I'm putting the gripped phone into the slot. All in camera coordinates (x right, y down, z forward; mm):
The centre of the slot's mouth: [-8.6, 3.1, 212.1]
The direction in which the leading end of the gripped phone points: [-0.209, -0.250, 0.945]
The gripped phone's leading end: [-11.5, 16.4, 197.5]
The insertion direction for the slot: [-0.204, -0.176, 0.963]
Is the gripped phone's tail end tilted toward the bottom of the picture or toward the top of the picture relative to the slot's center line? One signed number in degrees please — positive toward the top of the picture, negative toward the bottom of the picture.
-4
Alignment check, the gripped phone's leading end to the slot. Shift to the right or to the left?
right
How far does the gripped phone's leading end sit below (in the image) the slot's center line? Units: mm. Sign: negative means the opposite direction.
10
